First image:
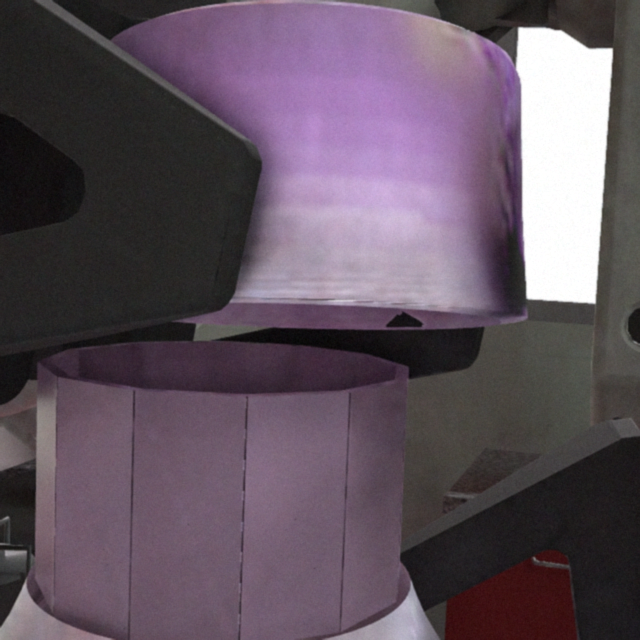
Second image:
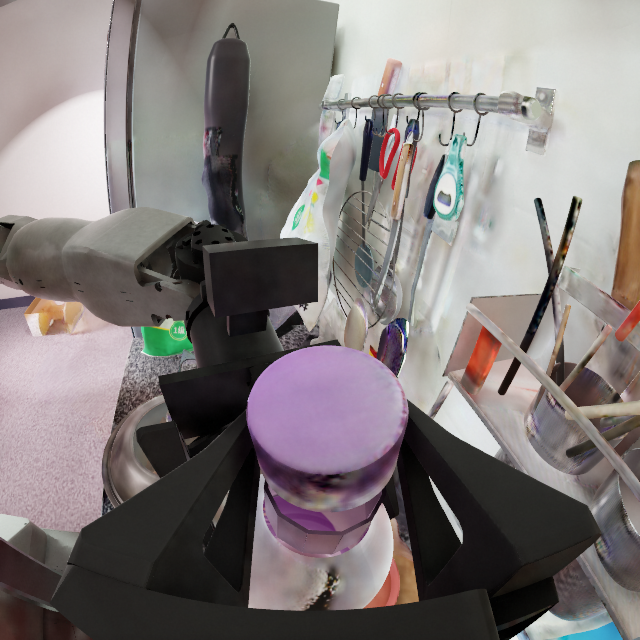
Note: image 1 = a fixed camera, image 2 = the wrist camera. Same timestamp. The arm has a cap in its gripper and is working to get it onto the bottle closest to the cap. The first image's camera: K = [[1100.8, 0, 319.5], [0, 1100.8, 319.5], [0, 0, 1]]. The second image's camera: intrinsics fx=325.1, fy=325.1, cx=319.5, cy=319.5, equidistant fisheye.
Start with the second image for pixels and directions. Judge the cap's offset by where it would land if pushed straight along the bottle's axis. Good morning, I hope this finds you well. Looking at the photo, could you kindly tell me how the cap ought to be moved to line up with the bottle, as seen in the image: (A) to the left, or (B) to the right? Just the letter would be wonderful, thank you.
B
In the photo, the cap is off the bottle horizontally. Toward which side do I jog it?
The right side
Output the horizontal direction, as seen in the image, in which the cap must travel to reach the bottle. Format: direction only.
right
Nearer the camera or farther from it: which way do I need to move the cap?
Nearer the camera.
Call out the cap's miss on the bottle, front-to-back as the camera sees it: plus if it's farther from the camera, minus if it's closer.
+9.7 mm
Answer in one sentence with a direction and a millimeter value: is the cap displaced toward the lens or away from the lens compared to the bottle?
It is displaced 9.7 mm away from the lens.
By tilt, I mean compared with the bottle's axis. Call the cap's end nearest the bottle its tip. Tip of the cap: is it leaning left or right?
Right.
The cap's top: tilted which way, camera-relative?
Toward the camera.
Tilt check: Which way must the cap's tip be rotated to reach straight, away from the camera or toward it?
The tip must be rotated 7° toward the camera.
